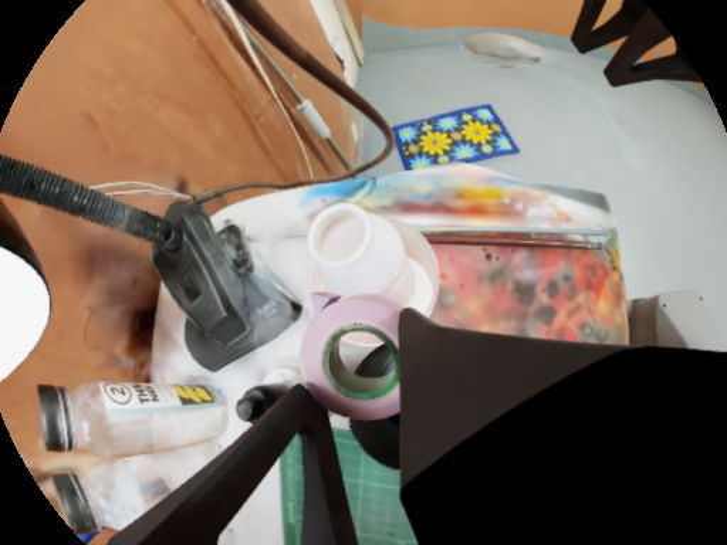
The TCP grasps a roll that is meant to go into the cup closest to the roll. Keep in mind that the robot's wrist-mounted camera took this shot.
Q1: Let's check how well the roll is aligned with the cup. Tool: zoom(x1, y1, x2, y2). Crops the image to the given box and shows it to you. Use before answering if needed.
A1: zoom(160, 125, 580, 545)
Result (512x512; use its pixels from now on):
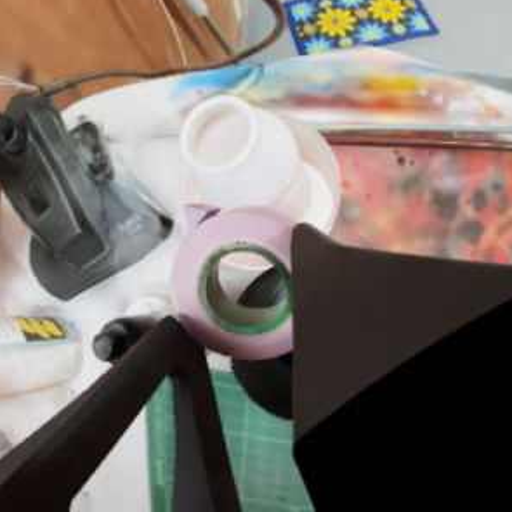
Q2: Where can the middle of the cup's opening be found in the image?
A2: (314, 345)
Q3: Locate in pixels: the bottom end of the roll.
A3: (255, 273)
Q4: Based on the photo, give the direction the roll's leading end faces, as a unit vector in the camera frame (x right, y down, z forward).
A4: [0.22, 0.03, 0.98]
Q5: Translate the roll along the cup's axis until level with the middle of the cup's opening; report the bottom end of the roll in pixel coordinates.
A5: (268, 273)
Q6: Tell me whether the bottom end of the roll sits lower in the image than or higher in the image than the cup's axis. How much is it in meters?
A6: 0.0263 m higher
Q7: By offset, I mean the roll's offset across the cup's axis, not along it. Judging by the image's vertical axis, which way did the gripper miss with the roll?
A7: Up
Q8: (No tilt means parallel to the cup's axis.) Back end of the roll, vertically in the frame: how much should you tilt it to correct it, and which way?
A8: 14.3°, up
